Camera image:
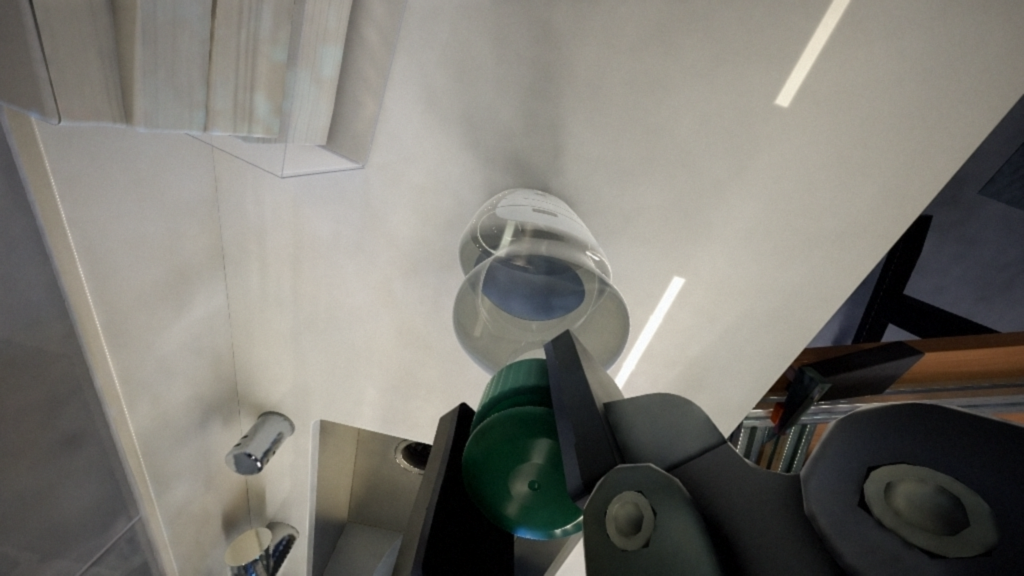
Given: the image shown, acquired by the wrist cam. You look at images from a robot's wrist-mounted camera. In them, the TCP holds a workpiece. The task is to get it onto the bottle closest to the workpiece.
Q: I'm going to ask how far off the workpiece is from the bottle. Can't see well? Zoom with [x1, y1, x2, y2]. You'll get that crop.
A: [420, 270, 710, 560]
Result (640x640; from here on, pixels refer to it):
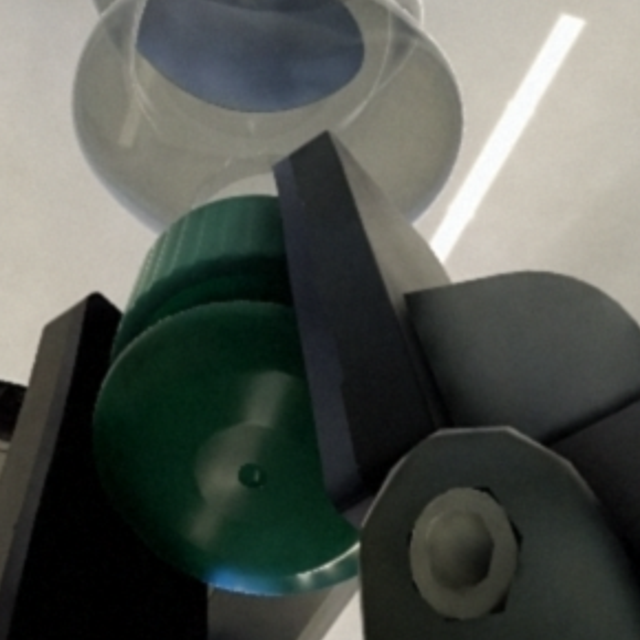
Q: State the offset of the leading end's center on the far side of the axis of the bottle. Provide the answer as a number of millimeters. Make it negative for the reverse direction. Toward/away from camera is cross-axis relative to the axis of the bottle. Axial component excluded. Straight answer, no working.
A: -1.7
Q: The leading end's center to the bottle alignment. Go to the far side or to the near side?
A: far side
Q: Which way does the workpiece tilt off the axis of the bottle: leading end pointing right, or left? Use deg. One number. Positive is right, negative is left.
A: 4
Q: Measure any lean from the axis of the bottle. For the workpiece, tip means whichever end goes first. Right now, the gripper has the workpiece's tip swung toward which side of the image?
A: Right
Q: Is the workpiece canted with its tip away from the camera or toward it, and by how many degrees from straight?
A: Tip away from the camera, 13°
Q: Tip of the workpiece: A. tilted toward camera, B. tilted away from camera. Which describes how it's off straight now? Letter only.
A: B
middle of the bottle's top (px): (275, 224)
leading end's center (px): (262, 315)
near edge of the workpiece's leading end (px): (254, 193)
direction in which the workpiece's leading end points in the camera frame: [0.12, -0.22, 0.97]
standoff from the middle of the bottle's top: 17.4 mm
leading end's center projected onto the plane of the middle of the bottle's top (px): (256, 214)
